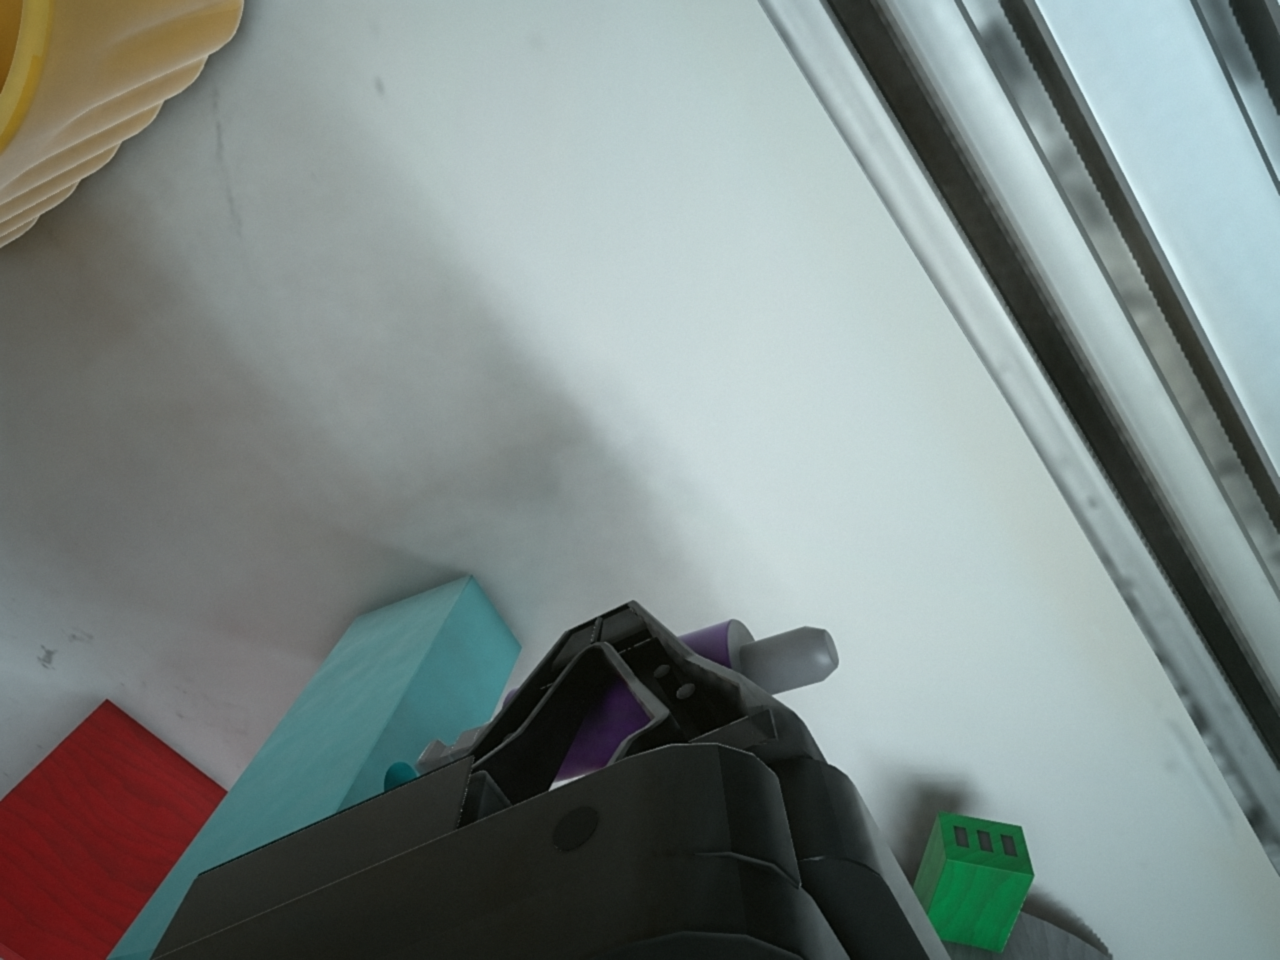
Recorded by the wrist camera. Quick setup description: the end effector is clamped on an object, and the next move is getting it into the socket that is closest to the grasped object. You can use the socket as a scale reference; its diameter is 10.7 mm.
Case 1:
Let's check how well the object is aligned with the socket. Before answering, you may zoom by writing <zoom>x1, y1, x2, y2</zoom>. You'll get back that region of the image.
<zoom>300, 690, 510, 900</zoom>
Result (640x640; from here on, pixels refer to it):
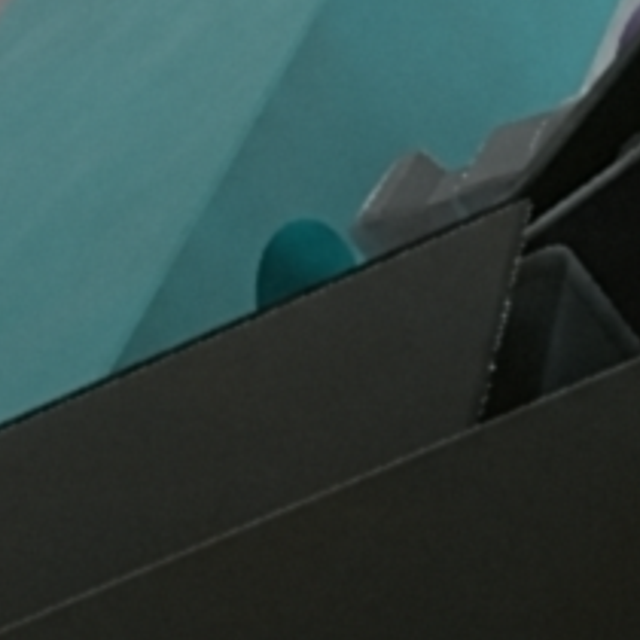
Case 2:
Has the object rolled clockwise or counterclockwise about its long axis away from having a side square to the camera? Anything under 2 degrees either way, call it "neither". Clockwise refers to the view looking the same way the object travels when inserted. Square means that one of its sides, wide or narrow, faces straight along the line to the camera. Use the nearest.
Counterclockwise
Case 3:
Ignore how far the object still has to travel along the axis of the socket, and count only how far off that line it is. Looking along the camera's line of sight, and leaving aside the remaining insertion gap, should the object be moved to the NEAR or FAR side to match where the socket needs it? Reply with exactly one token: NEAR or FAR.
FAR
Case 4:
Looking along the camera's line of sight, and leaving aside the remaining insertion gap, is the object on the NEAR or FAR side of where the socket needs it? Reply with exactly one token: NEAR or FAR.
NEAR
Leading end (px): [369, 235]
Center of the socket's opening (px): [311, 301]
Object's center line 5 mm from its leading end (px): [431, 217]
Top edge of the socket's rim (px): [296, 219]
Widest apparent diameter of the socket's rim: 168 px
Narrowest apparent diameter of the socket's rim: 109 px
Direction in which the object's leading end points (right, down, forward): [-0.87, 0.34, 0.35]
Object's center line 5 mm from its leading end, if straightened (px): [432, 217]
